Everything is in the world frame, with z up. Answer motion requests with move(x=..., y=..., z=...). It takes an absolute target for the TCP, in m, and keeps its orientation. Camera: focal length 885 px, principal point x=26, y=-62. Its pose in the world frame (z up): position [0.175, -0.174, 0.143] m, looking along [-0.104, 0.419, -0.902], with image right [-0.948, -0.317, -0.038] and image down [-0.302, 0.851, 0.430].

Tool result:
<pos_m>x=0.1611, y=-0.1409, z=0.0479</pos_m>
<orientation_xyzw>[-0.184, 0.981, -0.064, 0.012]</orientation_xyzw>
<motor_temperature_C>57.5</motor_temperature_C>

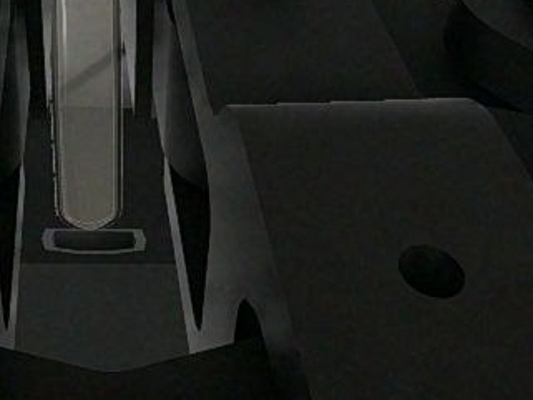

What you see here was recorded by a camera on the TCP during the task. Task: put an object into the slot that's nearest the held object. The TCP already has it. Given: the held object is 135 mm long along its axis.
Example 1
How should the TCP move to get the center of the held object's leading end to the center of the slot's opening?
move(x=0.1603, y=-0.1406, z=0.0497)
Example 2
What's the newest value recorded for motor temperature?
57.5 C
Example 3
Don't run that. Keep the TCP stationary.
move(x=0.1611, y=-0.1409, z=0.0479)
